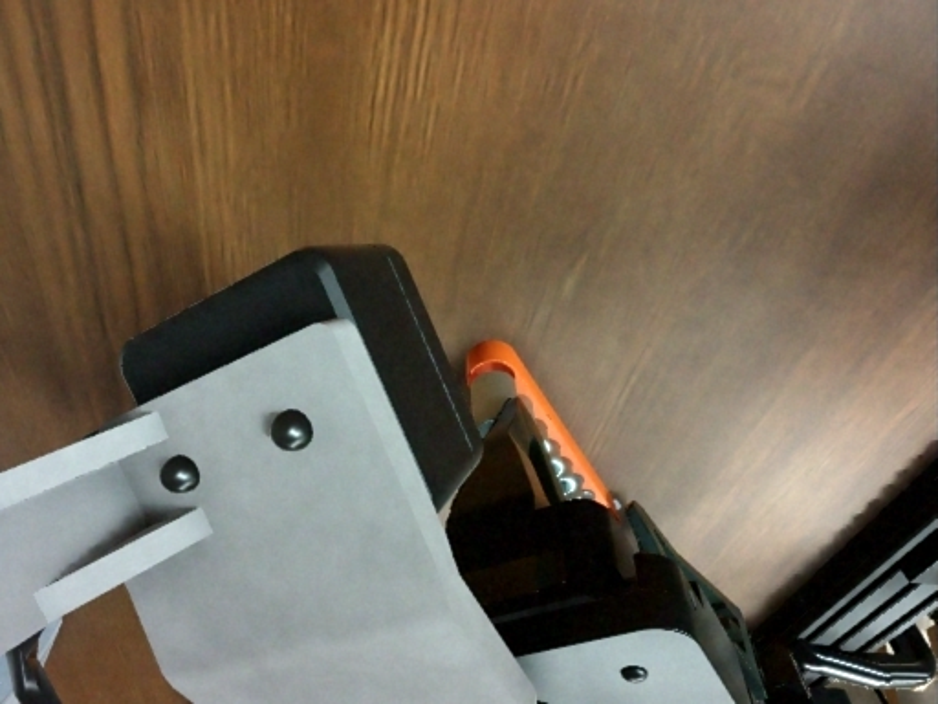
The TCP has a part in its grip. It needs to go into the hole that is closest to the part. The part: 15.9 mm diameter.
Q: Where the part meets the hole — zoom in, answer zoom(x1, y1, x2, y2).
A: zoom(420, 320, 610, 510)
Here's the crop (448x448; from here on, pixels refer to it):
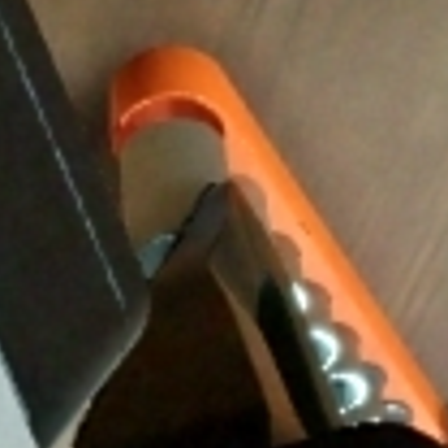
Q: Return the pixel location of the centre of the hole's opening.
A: [171, 138]
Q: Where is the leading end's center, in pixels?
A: [172, 151]
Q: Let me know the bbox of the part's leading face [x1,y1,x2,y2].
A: [119, 115, 225, 185]
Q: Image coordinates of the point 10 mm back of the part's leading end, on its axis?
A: [178, 204]
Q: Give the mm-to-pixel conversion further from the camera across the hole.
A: 4.9
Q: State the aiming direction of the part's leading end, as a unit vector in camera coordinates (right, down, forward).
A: [-0.05, -0.72, 0.70]
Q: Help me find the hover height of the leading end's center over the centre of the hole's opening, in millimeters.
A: 3
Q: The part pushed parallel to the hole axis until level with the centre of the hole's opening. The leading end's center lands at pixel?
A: [171, 138]
